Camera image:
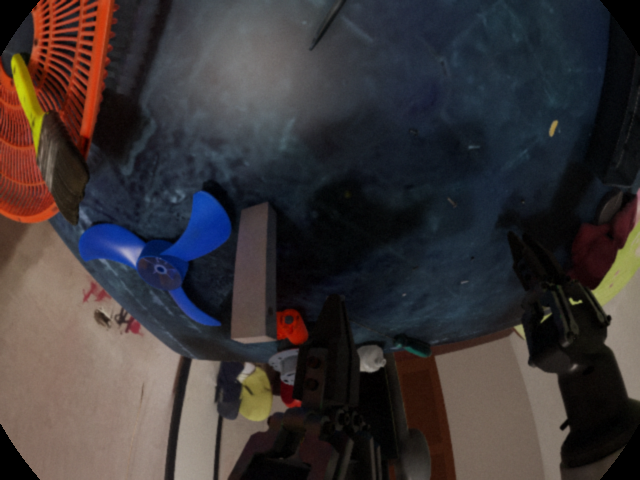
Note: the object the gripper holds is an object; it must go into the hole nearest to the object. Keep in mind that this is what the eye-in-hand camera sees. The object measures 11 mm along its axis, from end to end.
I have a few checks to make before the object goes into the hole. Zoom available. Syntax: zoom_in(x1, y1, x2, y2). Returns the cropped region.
zoom_in(250, 250, 380, 380)
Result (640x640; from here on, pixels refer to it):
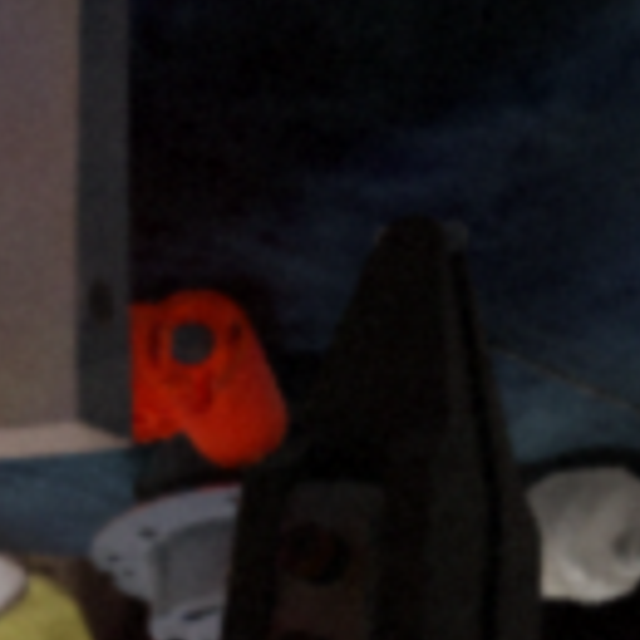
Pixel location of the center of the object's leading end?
(377, 257)
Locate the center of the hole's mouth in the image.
(101, 304)
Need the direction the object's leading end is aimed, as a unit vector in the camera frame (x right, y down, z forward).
[-0.93, 0.31, 0.18]
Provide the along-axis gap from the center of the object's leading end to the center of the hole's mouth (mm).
34.3 mm
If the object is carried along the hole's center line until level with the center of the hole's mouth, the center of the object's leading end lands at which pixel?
(107, 302)
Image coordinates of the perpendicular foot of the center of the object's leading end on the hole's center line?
(374, 259)
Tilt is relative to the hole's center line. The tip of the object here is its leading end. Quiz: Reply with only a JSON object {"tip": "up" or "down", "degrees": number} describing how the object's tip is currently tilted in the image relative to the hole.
{"tip": "down", "degrees": 5}
